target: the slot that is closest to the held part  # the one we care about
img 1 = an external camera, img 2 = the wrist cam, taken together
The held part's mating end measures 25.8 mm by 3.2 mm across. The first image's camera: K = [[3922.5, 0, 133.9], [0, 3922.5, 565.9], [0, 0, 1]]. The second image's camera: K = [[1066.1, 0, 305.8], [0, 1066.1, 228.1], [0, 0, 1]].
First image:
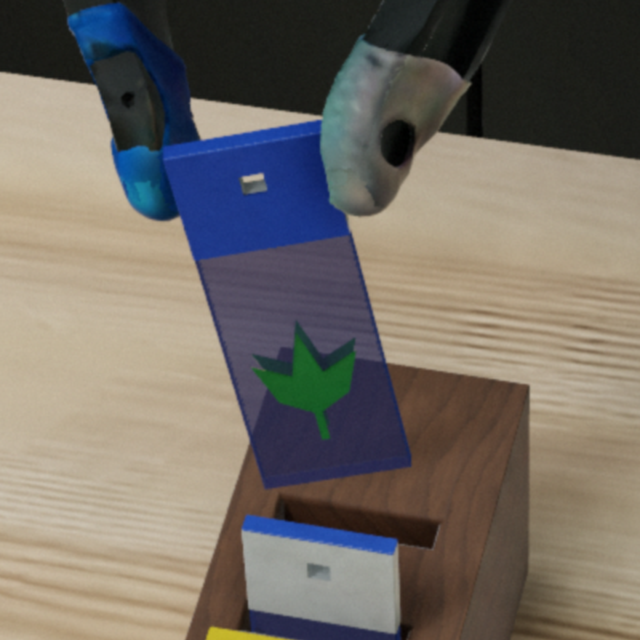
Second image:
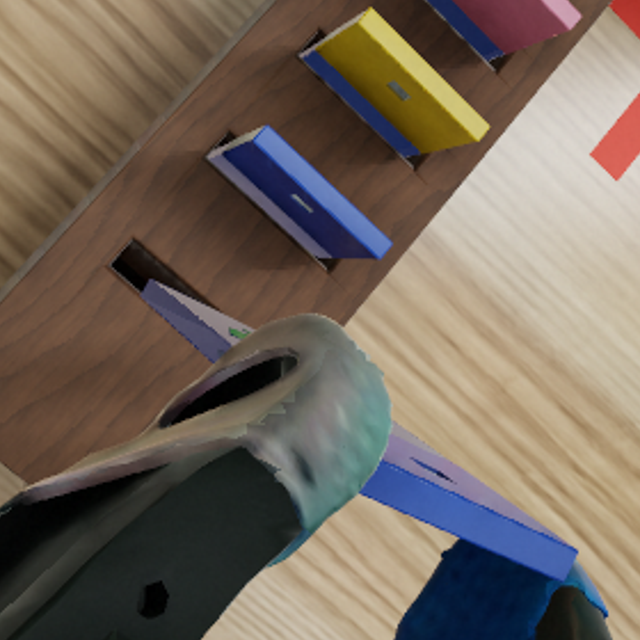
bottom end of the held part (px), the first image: (337, 472)
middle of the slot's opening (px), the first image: (357, 521)
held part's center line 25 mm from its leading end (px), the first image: (308, 368)
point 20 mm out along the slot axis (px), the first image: (353, 447)
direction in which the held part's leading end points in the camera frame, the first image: [0.24, 0.68, 0.69]
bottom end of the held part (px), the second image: (217, 322)
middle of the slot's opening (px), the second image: (185, 309)
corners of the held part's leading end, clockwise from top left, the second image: (149, 277), (290, 346), (280, 364), (139, 296)
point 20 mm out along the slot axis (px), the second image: (209, 316)
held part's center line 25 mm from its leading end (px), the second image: (272, 366)
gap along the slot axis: 13.4 mm
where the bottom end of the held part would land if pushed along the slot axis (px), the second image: (201, 317)
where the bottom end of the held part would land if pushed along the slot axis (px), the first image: (340, 521)

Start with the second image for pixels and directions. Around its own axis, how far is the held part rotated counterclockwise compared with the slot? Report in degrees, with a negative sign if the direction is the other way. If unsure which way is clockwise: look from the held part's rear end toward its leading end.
15

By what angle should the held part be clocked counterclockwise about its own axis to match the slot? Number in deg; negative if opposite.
-15

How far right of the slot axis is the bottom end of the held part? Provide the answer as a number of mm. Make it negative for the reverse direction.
2.6

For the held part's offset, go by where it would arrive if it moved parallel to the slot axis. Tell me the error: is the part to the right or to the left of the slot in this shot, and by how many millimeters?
To the right, 2.6 millimeters

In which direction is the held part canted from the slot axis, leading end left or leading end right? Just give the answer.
left

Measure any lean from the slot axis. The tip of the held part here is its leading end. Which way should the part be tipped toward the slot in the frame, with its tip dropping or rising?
dropping

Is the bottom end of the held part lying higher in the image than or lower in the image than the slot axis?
lower

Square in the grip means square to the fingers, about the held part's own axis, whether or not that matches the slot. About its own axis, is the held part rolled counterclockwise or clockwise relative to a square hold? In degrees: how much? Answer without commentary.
counterclockwise, 15°
